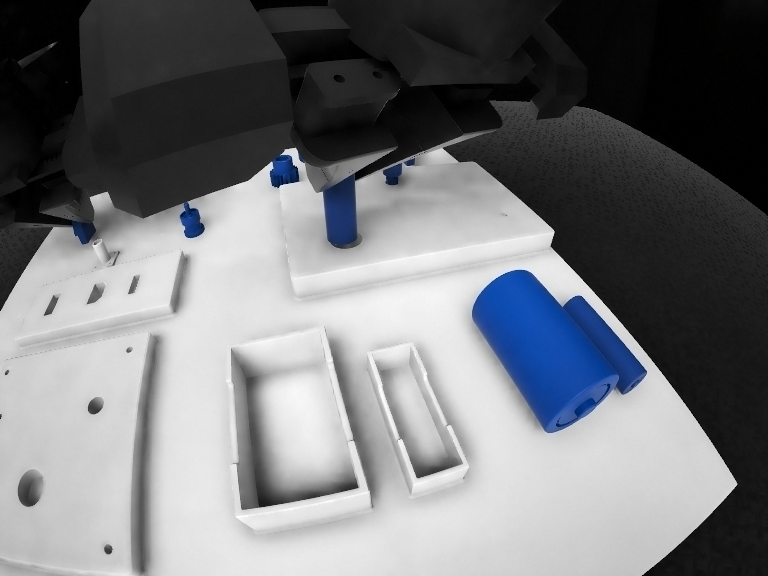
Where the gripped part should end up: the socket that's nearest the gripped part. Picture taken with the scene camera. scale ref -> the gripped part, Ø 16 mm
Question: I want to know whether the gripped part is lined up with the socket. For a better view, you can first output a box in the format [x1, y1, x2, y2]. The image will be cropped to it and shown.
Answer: [290, 160, 390, 260]
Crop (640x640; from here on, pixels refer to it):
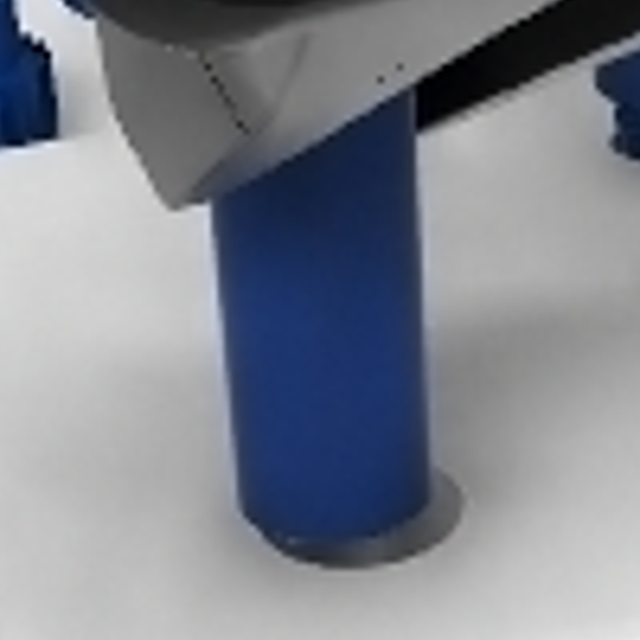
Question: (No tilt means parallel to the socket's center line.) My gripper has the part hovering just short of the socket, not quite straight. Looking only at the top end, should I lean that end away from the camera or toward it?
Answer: Toward the camera.
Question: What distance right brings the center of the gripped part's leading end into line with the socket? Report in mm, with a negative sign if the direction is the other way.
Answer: 1.9
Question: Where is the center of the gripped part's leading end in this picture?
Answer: [336, 497]
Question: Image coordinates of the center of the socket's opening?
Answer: [360, 506]
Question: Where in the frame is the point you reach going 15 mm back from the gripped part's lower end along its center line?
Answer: [323, 331]
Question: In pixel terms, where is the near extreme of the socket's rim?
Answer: [365, 566]
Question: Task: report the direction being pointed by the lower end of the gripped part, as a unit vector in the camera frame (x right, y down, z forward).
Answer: [0.01, 0.79, 0.61]
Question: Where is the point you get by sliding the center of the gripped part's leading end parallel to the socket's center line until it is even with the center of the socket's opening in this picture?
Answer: [336, 508]
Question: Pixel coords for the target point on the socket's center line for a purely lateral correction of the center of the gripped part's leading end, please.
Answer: [359, 495]
